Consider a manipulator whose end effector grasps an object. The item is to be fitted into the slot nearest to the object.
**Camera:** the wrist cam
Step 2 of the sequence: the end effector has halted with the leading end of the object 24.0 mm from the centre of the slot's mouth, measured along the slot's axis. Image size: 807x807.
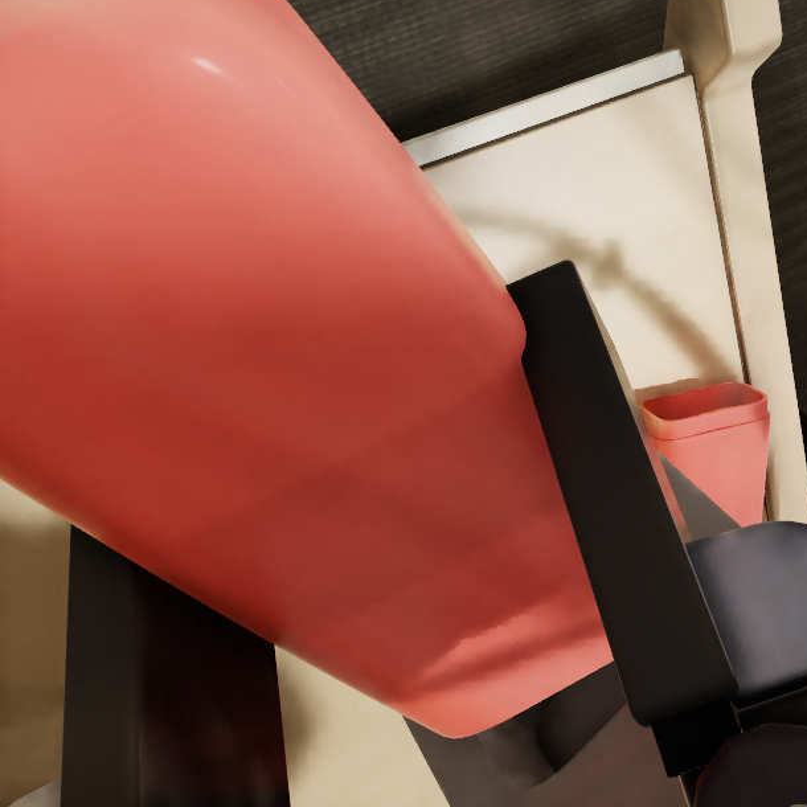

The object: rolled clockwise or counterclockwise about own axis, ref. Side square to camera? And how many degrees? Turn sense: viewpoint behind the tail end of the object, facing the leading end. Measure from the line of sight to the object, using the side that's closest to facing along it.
clockwise, 23°
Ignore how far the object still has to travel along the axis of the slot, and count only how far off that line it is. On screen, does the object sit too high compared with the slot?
No
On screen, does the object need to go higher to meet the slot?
Yes
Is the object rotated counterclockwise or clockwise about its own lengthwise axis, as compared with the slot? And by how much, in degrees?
clockwise, 14°
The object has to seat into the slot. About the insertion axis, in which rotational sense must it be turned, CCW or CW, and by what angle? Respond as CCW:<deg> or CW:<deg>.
CCW:14
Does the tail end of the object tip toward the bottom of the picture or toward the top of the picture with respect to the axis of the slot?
up
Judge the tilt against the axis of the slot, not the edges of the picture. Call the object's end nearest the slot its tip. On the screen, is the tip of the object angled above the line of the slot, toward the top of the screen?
No
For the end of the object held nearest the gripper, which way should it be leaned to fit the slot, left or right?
left
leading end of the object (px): [552, 619]
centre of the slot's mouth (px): [584, 649]
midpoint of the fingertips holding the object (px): [359, 396]
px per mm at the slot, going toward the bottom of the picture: 6.2
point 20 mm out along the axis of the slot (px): [536, 617]
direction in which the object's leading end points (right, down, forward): [0.38, 0.60, 0.70]
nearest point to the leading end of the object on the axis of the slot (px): [525, 610]
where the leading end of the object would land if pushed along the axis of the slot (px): [609, 658]
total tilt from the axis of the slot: 4°
